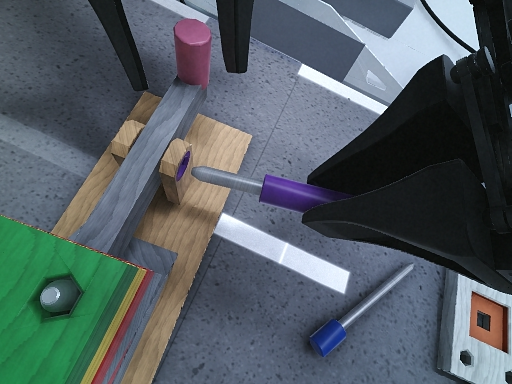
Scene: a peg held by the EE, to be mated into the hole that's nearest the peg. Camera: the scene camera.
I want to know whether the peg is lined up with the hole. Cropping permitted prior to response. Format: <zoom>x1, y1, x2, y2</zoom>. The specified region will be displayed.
<zoom>170, 120, 270, 220</zoom>
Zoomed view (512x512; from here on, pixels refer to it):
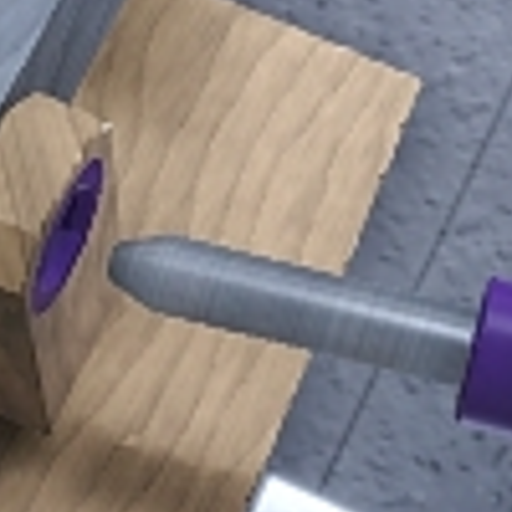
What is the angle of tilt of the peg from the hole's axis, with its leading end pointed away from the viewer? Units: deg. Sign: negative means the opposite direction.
4.1
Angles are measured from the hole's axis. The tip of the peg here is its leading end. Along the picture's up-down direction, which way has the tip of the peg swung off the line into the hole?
Downward
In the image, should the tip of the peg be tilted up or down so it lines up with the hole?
up
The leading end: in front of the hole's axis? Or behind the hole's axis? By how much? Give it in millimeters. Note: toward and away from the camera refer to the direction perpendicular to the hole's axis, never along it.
Hard to tell from this view: probably between 10.0 mm in front and 1.0 mm behind. I'd look again from closer, or from another side.
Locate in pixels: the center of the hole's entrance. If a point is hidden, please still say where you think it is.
(66, 235)
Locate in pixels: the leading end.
(113, 261)
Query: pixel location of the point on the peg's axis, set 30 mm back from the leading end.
(409, 334)
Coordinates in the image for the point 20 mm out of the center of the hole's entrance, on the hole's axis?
(251, 310)
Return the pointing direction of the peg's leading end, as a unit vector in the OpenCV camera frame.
[-0.97, -0.24, 0.00]
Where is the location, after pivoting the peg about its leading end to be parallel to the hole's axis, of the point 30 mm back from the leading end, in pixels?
(396, 374)
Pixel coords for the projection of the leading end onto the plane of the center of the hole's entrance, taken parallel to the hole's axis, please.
(56, 237)
